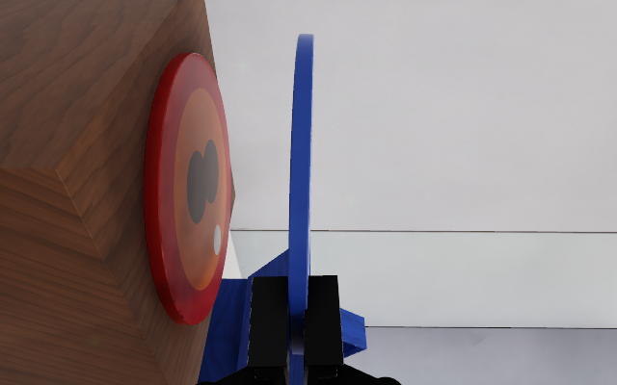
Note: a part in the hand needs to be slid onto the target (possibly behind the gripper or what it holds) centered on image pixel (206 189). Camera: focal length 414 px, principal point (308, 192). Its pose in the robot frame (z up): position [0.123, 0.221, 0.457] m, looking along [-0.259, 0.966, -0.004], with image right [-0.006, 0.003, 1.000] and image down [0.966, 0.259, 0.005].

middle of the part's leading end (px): (297, 193)
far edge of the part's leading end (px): (301, 193)
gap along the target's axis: 33 mm
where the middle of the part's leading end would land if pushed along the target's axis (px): (190, 193)

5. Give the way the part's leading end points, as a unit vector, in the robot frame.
[-0.02, 0.00, -1.00]

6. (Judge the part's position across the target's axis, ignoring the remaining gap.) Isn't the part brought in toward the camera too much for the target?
Yes

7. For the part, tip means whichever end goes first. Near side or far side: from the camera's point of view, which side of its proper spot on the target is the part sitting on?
Near side

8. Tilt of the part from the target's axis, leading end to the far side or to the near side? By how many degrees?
0 deg

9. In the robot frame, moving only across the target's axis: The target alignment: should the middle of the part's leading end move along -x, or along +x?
-x

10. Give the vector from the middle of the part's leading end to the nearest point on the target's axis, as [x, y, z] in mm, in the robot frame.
[-6.4, 18.8, 0.0]

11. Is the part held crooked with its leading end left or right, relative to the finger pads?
left

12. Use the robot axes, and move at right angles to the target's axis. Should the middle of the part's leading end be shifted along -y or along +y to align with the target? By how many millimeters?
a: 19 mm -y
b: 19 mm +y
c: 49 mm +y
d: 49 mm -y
b
